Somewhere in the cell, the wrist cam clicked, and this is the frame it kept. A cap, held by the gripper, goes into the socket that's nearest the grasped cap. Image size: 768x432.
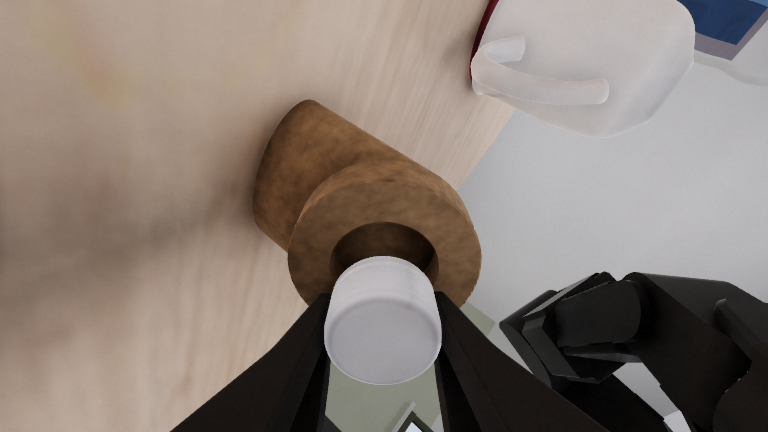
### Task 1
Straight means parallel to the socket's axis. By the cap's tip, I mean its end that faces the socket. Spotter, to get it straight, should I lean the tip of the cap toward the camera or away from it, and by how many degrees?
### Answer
Toward the camera, 6°
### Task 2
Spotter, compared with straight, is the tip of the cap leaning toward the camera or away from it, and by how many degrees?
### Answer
Away from the camera, 6°
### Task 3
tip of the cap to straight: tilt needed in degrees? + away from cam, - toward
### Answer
-6°
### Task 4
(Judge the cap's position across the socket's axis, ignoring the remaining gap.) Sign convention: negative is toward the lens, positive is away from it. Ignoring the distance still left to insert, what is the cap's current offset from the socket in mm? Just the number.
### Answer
8.9
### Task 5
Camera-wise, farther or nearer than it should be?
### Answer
Farther
